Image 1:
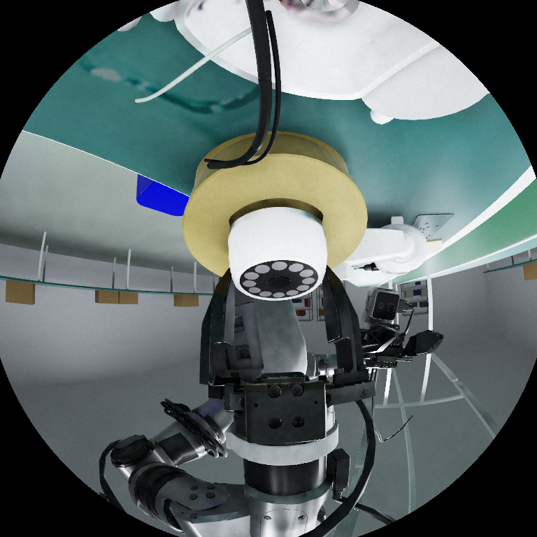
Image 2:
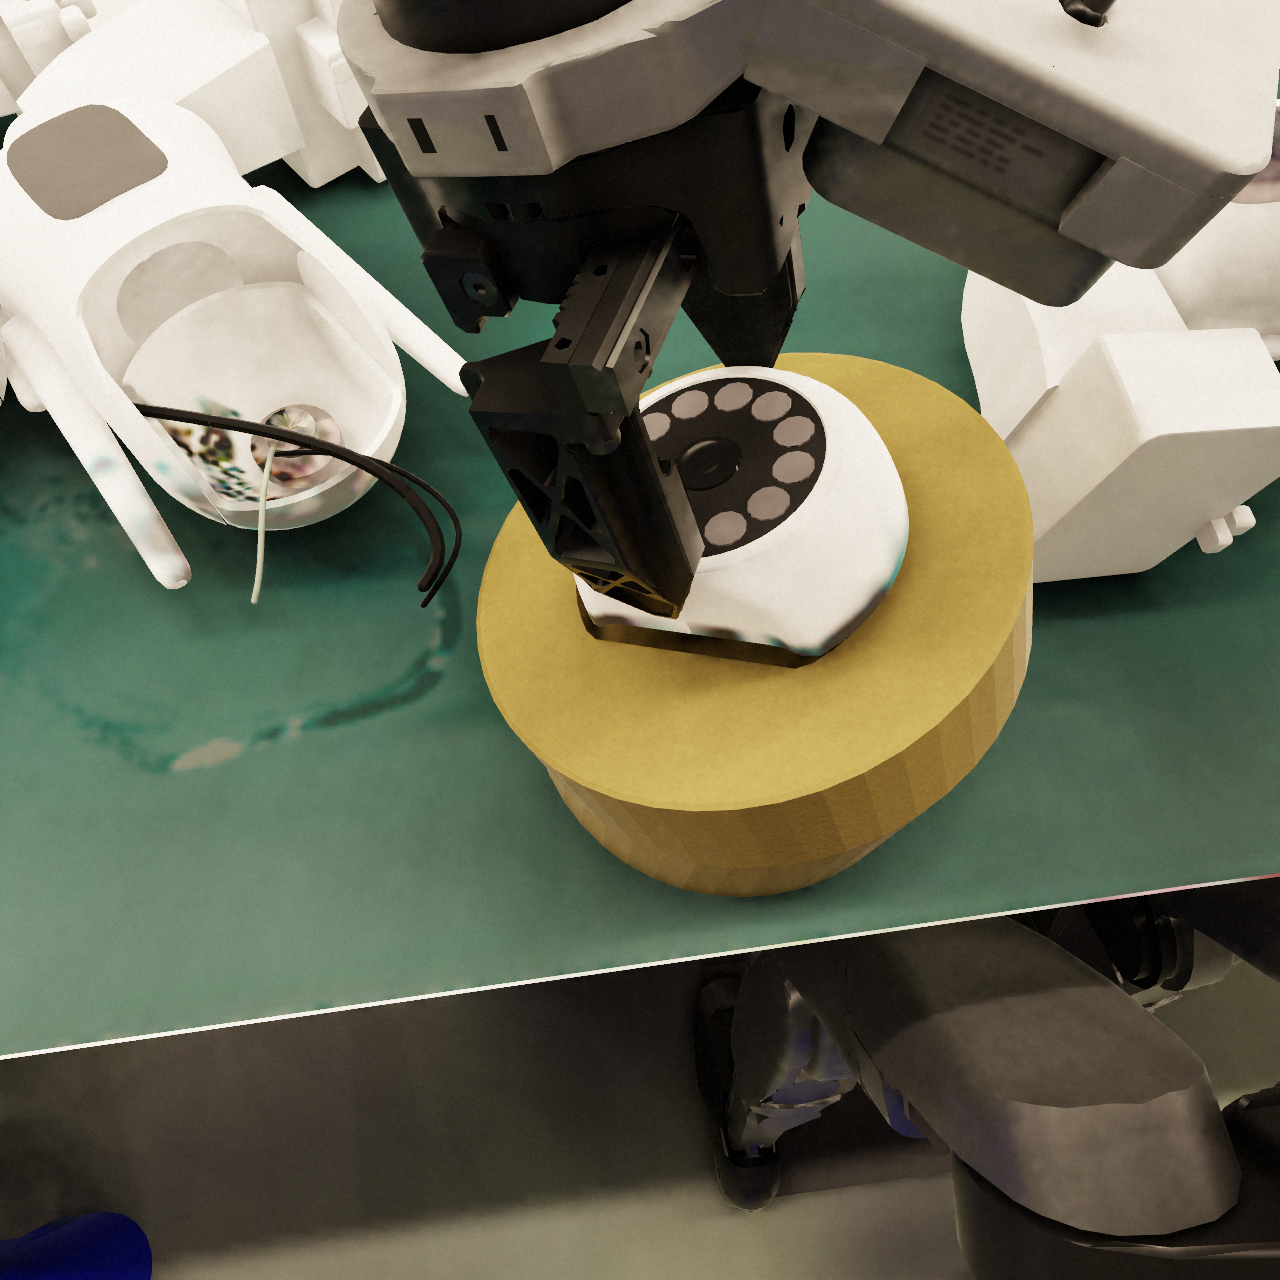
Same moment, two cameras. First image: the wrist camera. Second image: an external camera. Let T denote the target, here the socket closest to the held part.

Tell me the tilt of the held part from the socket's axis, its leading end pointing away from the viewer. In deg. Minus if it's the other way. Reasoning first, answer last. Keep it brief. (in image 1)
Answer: If it were straight, the held part would be seen about 52° from end-on
It's seen about 52° from end-on
Its rear end leans 52 - 52 = 0°
Answer: 0
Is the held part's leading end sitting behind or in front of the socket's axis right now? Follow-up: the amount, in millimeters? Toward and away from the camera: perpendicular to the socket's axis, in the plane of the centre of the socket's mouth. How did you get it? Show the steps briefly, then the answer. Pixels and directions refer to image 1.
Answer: Image 1: leading end at (276, 248), socket at (276, 242)
Image 2: leading end at (737, 541), socket at (730, 547)
Let g be the gap along the axis, d the offset away from image 1's camera, and s the offset to the right in image 1
s ≈ -0.5 mm
In image 1 it looks 4.4 mm out along the axis: 0.77 g + 0.64 d = 4.4
In image 2 it looks 0.7 mm out along the axis: 0.66 g - 0.39 d + 0.64 s = 0.7
Solving: g = 3.3 mm, d = 2.9 mm
Answer: Behind, 2.9 mm
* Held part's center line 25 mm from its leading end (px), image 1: (278, 277)
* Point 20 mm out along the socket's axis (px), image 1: (278, 264)
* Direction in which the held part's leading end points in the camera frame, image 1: [-0.03, -0.84, 0.54]
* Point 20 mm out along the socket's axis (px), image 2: (709, 495)
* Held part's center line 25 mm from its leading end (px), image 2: (711, 474)
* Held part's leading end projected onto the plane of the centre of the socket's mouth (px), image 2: (740, 549)
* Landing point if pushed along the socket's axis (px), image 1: (276, 245)
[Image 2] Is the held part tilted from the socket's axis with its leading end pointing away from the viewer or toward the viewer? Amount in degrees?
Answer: Away, 1 deg
